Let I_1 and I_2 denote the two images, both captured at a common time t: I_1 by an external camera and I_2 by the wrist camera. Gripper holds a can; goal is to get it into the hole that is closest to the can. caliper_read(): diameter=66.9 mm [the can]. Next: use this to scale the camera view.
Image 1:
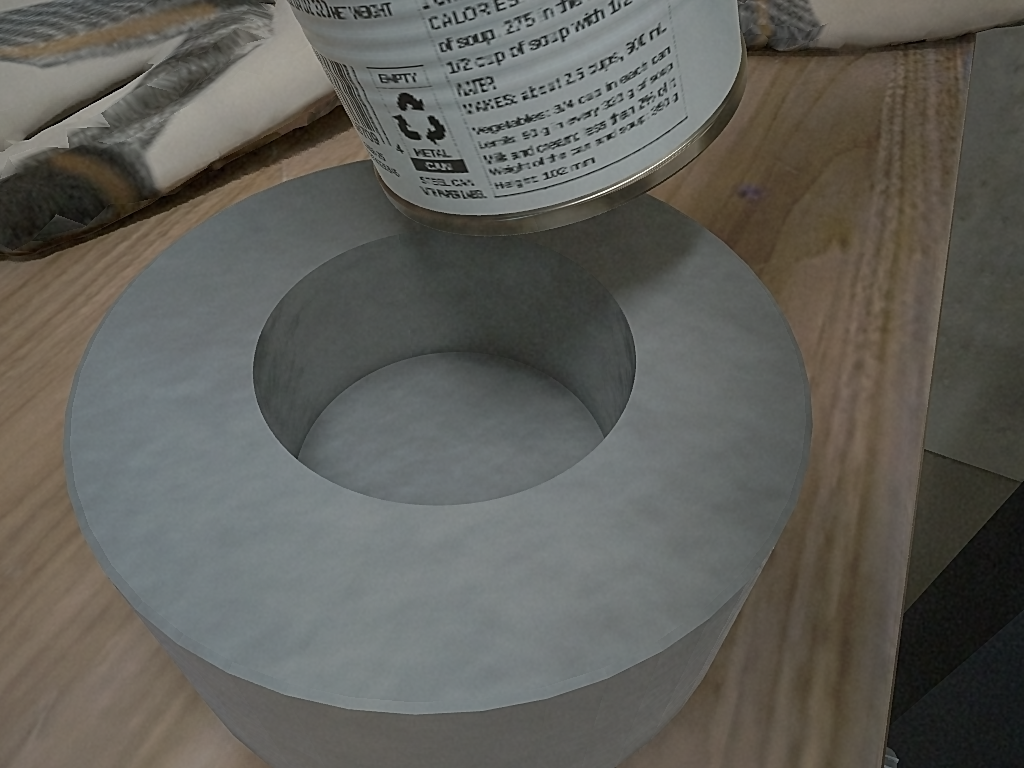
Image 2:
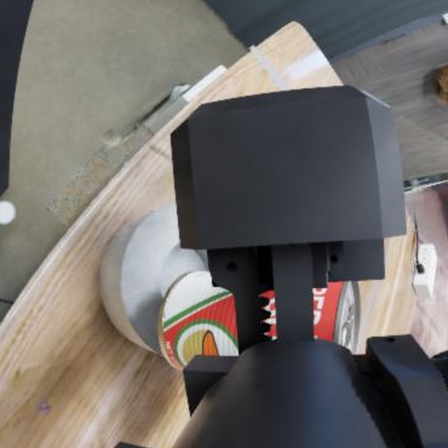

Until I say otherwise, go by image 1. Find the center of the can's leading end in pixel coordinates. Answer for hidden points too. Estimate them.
(552, 108)
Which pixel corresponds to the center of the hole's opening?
(446, 344)
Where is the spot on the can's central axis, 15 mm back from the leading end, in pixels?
(528, 28)
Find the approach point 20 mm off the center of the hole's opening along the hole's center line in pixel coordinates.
(441, 257)
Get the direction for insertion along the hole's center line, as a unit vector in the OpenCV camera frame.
[-0.02, 0.66, 0.75]
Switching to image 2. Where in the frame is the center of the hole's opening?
(199, 281)
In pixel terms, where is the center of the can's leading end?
(193, 321)
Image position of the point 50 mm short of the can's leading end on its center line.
(262, 330)
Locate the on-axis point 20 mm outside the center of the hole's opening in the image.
(214, 281)
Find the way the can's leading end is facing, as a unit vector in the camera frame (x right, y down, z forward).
[-0.83, -0.01, 0.56]
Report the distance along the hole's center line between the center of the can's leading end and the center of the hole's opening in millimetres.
29.0 mm
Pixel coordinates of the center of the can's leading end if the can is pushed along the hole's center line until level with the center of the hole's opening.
(171, 316)
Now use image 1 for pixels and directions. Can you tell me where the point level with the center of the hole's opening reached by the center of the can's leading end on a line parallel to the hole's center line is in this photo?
(544, 238)
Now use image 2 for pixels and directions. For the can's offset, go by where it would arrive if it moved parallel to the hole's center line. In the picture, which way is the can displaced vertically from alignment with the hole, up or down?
Down
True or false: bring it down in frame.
False
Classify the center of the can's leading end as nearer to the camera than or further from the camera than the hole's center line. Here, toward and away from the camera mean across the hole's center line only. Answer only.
nearer
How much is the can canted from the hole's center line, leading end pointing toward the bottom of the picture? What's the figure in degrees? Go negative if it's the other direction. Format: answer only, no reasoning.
0
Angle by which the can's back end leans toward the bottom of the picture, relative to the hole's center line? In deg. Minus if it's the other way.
0
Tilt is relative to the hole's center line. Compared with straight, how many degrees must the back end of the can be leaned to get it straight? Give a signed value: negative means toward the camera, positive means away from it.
-19°
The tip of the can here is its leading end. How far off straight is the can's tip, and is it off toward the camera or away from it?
19°, toward the camera
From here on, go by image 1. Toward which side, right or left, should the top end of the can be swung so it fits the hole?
right
